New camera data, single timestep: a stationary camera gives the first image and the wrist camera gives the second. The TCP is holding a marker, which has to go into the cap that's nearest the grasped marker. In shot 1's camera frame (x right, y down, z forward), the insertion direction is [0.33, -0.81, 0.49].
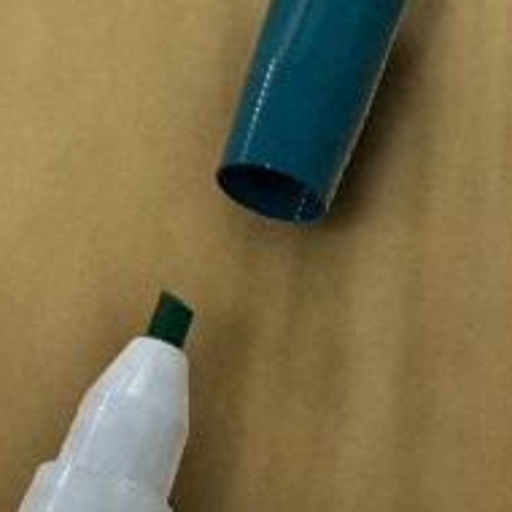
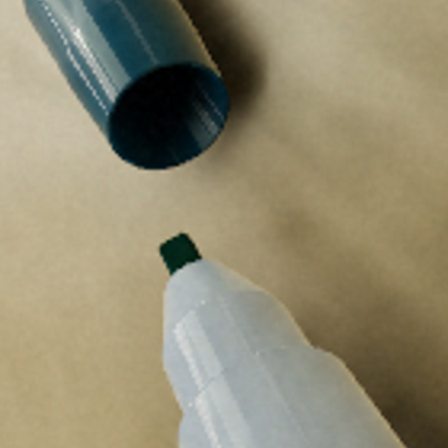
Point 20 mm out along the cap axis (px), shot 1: (216, 346)
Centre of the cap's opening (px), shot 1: (270, 193)
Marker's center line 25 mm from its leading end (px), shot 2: (271, 424)
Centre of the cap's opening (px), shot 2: (169, 117)
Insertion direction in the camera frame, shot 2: [-0.44, -0.73, 0.53]
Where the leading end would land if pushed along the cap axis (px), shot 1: (222, 173)
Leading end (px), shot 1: (178, 292)
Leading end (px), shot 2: (175, 243)
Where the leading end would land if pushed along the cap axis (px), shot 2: (128, 156)
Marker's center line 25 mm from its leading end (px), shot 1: (101, 498)
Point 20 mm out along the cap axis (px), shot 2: (236, 227)
